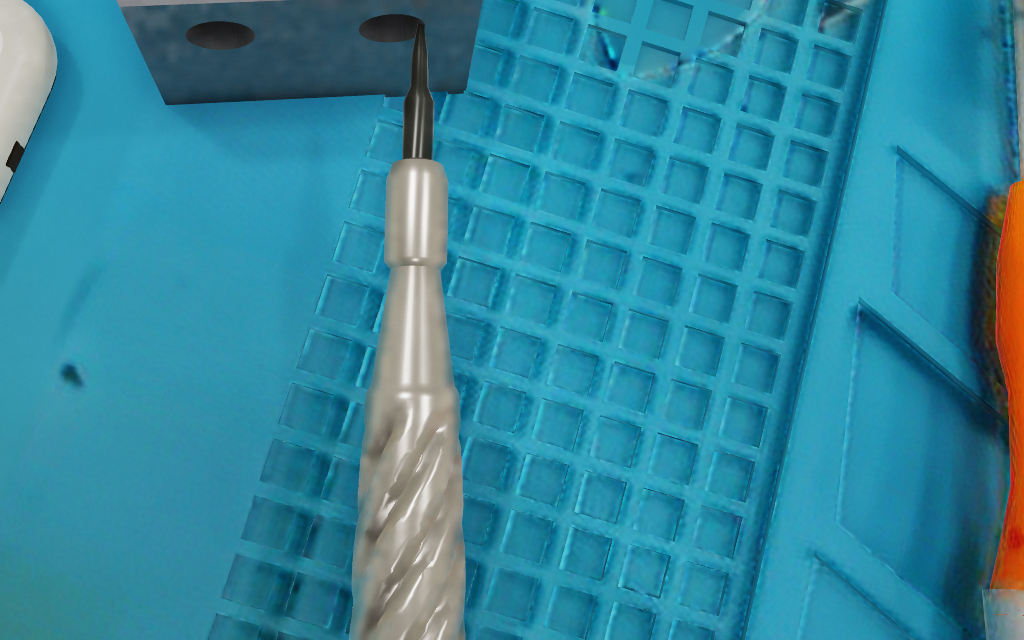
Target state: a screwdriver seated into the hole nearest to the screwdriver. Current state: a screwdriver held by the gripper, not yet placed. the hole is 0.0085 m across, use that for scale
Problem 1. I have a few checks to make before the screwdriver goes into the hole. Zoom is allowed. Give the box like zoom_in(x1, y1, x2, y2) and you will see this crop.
zoom_in(300, 0, 560, 260)
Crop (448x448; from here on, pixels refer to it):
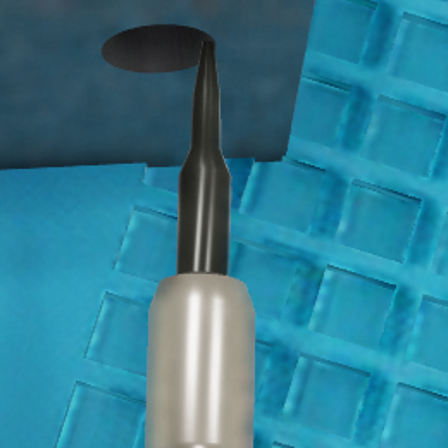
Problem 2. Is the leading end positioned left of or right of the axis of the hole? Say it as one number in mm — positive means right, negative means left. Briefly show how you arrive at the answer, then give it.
Leading end at [207, 42], hole at [158, 49]
Gap along the axis ≈ 1.1 mm
Pushed straight in, it lands at [206, 28]
Its miss has a component of 49.3 px right
Scale that way ≈ 13.74 px/mm
Offset = 49.3 / 13.74 = 3.6 mm
Final answer: 3.6
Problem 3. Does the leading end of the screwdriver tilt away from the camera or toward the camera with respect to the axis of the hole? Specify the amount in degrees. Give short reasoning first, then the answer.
Leading end at [207, 42]
20 mm back along its center line: [202, 312]
If it were straight, that would be at [230, 308]
The difference has a component of 4.2 px away from the camera
At about 4.23 px/mm, that's 4.2 / 4.23 = 1.0 mm
Its rear end leans asin(1.0 / 20) = 3° that way, so its leading end points toward the camera
Final answer: toward, 3°
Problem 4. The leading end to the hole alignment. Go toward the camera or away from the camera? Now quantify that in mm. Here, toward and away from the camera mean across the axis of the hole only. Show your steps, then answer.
Leading end at [207, 42], hole at [158, 49]
Gap along the axis ≈ 1.1 mm
Pushed straight in, it lands at [206, 28]
Its miss has a component of 18.0 px toward the camera
Scale that way ≈ 5.85 px/mm
Offset = 18.0 / 5.85 = 3.1 mm
Final answer: away, 3.1 mm
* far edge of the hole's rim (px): [161, 72]
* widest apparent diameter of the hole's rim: 115 px
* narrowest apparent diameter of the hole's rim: 48 px
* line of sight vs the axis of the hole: 66°
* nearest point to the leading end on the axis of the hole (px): [160, 63]
